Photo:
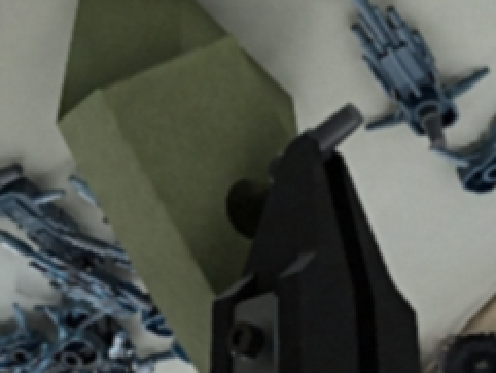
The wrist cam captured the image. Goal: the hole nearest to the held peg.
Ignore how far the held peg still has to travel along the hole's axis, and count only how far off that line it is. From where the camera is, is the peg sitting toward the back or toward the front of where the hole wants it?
back

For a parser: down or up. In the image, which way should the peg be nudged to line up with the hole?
down

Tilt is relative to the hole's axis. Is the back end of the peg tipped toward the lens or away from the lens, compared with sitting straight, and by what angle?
Away from the lens, 21°

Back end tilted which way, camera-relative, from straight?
Away from the camera.

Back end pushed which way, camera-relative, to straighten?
Toward the camera.

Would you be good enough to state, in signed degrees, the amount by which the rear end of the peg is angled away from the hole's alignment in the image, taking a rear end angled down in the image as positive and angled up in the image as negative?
-14°

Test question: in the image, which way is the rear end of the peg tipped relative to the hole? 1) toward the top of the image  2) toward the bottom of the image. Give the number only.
1
